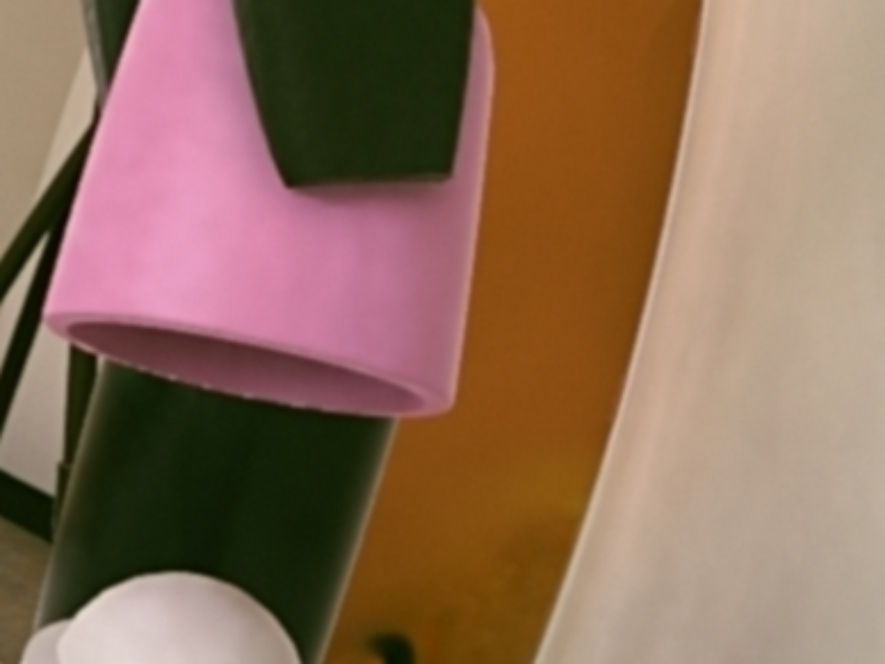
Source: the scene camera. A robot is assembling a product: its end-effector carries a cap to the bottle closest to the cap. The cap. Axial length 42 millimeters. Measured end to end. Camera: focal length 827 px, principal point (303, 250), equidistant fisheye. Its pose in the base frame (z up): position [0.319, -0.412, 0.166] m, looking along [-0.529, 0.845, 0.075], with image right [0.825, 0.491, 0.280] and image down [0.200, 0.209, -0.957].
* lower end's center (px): (244, 374)
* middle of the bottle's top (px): (208, 586)
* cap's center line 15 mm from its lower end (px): (278, 216)
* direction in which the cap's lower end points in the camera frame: [-0.19, 0.94, -0.29]
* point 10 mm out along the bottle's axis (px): (237, 488)
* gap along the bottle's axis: 20 mm
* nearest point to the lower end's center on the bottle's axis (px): (269, 379)
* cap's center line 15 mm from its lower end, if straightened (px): (292, 211)
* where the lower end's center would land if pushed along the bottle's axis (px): (184, 584)
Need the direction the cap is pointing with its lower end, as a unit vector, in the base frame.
[0.18, -0.14, -0.97]
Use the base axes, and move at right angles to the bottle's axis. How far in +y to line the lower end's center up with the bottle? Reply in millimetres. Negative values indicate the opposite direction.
2
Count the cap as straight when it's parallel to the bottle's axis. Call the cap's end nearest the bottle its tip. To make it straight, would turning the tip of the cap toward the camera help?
No
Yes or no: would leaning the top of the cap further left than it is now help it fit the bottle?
no
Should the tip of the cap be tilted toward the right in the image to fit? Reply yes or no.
no
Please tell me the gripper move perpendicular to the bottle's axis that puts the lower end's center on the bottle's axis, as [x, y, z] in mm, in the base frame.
[1.1, 2.4, 0.0]
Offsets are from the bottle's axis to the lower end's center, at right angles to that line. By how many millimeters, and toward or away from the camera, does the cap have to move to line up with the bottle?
1 mm away from the camera.
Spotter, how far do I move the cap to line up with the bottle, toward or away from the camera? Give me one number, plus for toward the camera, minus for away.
-1 mm
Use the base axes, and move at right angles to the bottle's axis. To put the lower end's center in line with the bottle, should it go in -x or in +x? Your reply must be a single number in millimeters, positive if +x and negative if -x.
1
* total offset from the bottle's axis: 3 mm
